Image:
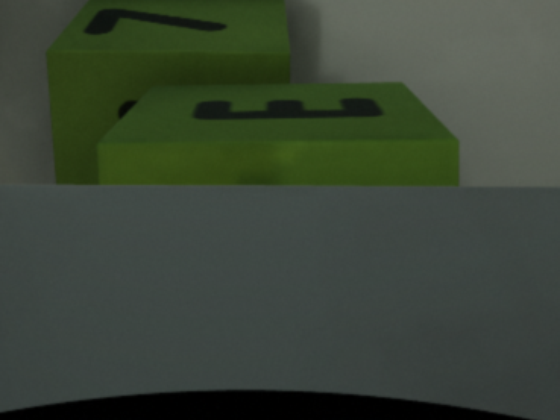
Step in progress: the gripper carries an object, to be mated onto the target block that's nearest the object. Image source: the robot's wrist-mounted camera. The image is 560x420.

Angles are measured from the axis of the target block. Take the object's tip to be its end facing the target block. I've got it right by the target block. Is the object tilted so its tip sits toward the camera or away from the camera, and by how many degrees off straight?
Tip away from the camera, 11°
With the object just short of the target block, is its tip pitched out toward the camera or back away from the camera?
Back away from the camera
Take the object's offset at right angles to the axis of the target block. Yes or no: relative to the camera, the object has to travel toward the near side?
Yes
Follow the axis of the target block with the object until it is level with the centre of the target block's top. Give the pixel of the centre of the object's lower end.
[277, 185]
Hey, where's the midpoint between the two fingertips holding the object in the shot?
[279, 309]
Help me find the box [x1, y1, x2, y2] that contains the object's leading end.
[151, 81, 403, 324]
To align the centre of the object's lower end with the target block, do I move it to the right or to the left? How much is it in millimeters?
left, 22.8 mm
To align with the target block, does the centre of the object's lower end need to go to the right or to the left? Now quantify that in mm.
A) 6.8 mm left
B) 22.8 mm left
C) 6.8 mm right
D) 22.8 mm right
B
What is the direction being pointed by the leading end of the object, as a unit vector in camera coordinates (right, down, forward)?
[0.06, -0.11, 0.99]
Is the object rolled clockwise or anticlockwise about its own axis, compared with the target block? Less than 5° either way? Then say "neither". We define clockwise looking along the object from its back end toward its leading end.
neither
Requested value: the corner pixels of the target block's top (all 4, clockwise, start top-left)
[45, 47], [292, 52], [286, 269], [59, 263]
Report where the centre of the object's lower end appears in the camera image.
[278, 205]
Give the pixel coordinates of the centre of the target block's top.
[170, 163]
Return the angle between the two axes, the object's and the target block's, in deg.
11°
